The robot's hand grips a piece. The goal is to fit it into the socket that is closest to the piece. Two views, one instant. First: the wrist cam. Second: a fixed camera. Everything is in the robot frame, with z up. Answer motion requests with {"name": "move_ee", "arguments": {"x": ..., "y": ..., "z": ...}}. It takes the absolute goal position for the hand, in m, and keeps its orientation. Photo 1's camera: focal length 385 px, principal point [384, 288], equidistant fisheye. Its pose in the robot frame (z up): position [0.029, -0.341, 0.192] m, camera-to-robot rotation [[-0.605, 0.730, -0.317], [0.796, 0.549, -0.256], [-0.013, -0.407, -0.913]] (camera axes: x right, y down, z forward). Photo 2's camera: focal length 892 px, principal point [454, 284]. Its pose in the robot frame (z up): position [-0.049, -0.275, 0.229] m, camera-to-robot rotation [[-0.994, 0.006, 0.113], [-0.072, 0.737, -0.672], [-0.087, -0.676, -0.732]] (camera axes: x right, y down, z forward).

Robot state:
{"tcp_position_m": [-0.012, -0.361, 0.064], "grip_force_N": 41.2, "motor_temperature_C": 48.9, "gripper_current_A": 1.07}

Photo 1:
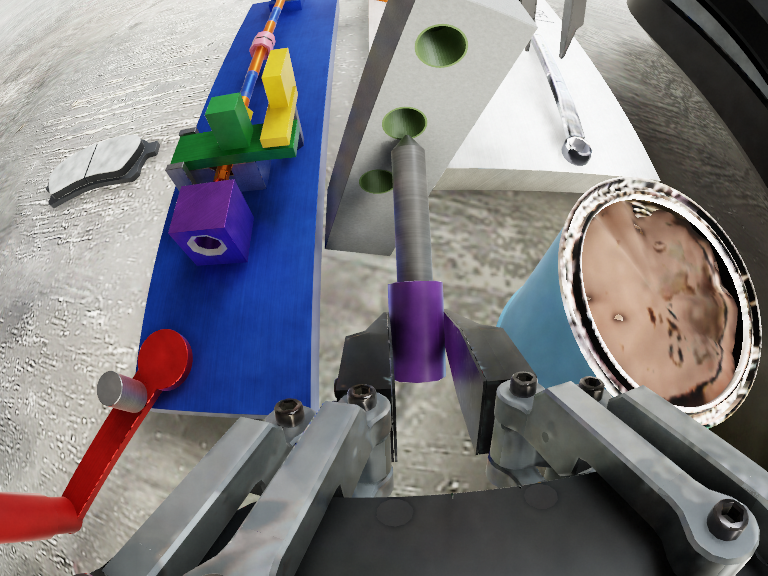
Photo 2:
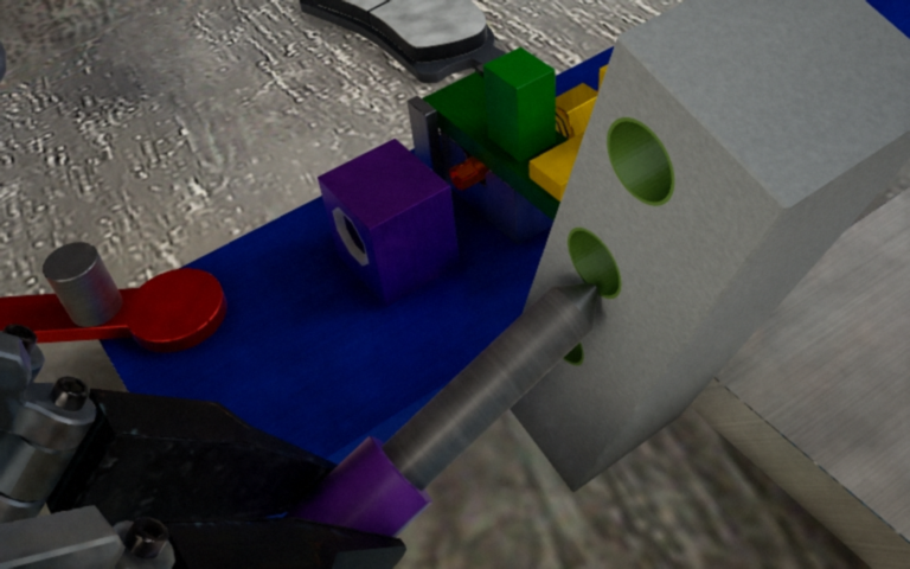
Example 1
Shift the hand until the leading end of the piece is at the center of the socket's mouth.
{"name": "move_ee", "arguments": {"x": -0.012, "y": -0.362, "z": 0.070}}
